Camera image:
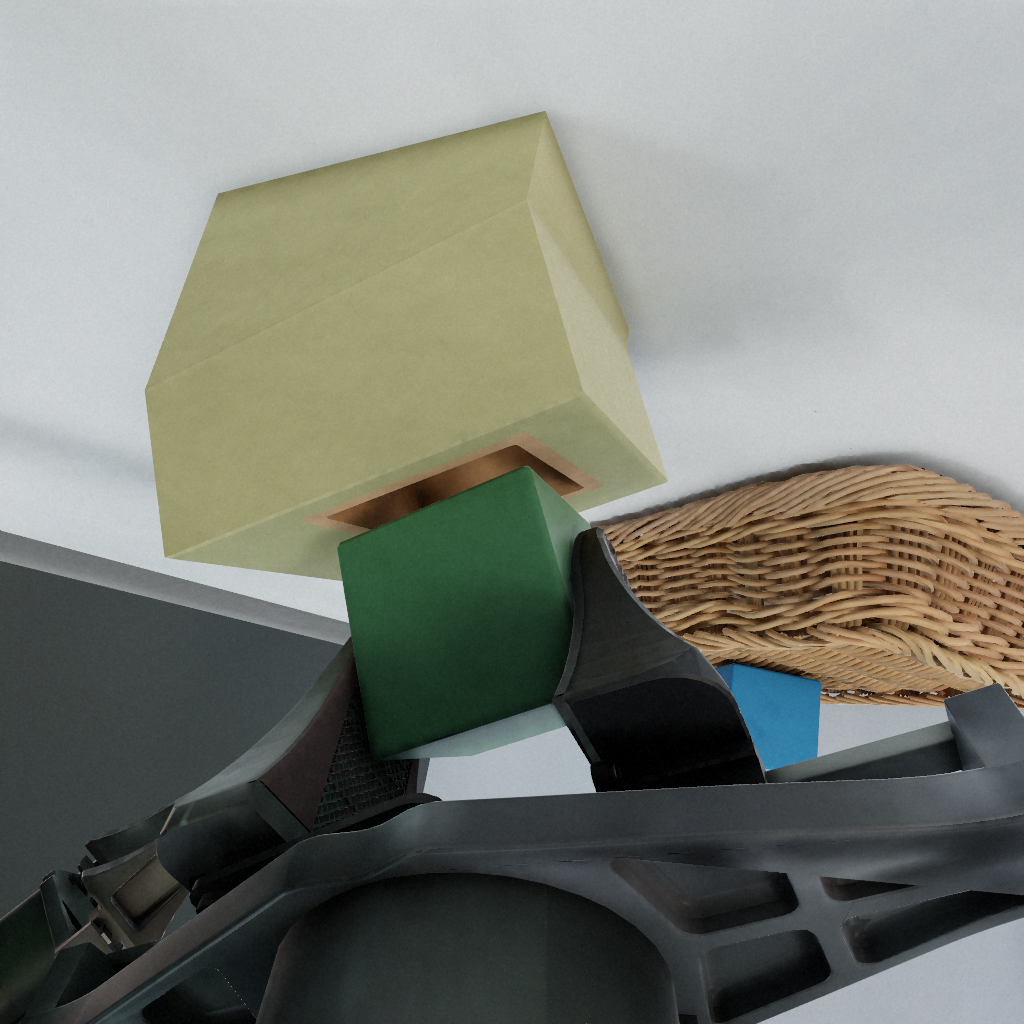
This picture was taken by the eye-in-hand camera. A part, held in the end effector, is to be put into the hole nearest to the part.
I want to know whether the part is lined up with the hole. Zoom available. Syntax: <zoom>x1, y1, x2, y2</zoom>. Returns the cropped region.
<zoom>250, 290, 750, 790</zoom>
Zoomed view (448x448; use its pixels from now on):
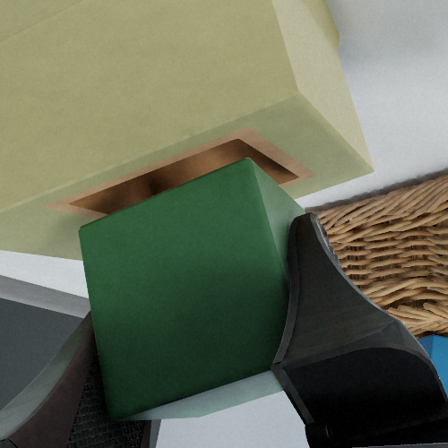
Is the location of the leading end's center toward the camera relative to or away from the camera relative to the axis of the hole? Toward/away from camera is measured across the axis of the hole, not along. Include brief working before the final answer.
Leading end at [199, 216], hole at [192, 189]
Gap along the axis ≈ 8.8 mm
Pushed straight in, it lands at [192, 187]
Its miss has a component of 2.4 px toward the camera
Scale that way ≈ 1.03 px/mm
Offset = 2.4 / 1.03 = 2.3 mm
=> toward
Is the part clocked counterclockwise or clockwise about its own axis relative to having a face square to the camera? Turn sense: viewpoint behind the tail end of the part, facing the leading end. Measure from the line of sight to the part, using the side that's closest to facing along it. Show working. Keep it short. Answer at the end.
Across its leading end, its midline runs from [123, 246] to [280, 183]
Square to the camera, that would run from [113, 238] to [284, 194]
So it's rolled about 19° counterclockwise
=> counterclockwise
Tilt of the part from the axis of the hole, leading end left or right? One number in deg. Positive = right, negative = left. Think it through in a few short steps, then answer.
Leading end at [199, 216]
30 mm back along its center line: [226, 318]
If it were straight, that would be at [224, 321]
The difference has a component of 2.4 px right
At about 3.75 px/mm, that's 2.4 / 3.75 = 0.6 mm
Its tail end leans asin(0.6 / 30) = 1° that way, so its leading end points left
=> -1
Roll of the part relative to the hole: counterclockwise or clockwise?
clockwise
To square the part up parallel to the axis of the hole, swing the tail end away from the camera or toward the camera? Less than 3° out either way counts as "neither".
away
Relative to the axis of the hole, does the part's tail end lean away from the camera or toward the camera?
toward
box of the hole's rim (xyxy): [66, 137, 299, 227]
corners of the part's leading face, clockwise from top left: [75, 226], [249, 153], [304, 207], [162, 263]
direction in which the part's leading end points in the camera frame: [-0.26, -0.89, 0.38]
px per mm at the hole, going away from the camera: 1.0
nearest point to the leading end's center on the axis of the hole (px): [199, 218]
